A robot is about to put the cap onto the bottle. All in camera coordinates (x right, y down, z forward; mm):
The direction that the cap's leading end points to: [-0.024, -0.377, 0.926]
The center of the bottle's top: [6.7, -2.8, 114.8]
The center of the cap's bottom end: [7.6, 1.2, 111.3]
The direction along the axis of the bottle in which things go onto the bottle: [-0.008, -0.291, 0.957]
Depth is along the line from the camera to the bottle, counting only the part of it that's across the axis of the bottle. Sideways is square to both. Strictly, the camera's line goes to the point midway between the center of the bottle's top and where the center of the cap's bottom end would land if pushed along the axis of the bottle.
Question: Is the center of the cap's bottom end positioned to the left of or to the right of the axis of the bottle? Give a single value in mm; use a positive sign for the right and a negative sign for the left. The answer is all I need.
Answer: 0.1
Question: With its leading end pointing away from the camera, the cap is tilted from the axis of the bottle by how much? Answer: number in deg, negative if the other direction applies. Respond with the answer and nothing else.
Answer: -5
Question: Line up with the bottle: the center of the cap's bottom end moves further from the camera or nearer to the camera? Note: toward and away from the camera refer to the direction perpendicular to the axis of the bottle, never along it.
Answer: Nearer
